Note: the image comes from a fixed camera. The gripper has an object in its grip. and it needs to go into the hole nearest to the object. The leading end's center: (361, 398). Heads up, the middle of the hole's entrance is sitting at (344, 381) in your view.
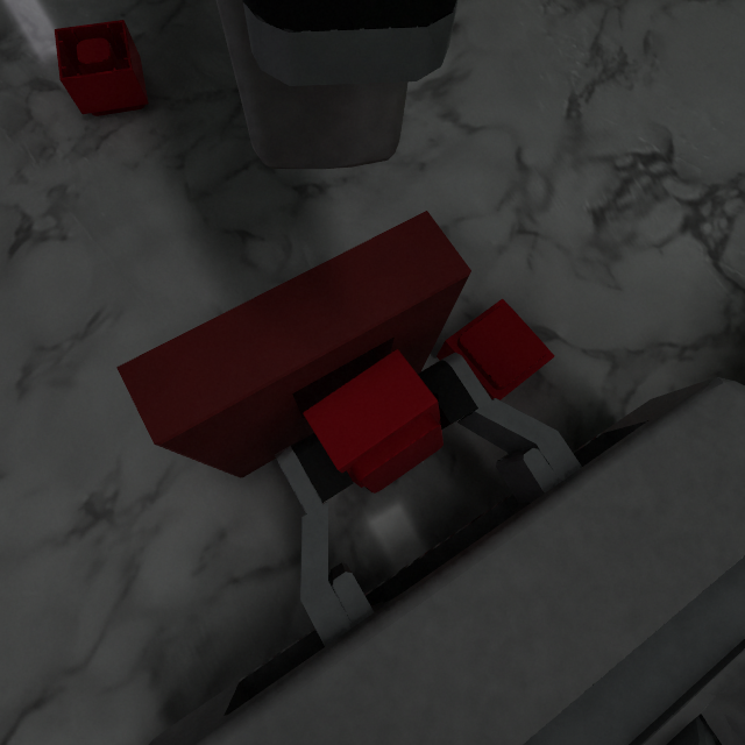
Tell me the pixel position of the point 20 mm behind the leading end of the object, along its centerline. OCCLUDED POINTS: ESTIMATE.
(397, 451)
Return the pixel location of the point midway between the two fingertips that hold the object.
(365, 401)
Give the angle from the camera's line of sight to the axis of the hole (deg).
76°
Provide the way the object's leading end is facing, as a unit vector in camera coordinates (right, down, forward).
[-0.54, -0.74, 0.40]
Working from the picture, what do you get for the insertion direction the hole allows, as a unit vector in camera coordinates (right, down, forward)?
[-0.52, -0.82, 0.23]
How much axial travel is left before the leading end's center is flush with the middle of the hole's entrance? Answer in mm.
7.0 mm
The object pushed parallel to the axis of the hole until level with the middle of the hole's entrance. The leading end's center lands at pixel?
(349, 379)
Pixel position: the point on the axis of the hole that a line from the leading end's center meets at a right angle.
(356, 400)
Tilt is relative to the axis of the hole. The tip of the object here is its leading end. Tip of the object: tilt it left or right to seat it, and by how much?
Right by 3°
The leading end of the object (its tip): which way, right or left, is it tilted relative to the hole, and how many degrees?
Left, 3°
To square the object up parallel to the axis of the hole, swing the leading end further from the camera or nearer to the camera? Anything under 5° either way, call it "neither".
Nearer
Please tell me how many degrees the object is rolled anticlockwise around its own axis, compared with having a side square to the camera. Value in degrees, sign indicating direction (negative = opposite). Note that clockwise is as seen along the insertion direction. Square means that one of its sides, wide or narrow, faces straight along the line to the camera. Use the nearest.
-1
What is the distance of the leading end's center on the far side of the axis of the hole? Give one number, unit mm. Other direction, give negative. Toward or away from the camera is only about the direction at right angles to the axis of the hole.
+1.3
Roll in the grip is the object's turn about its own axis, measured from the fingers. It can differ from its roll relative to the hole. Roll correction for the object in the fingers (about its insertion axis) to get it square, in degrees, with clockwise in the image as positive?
11°
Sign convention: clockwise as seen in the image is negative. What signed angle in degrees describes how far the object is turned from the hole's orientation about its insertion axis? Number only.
8
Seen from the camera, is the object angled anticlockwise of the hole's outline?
Yes
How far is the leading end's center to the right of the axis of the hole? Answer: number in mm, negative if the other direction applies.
+1.5
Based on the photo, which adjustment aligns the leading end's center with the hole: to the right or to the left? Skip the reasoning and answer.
Left
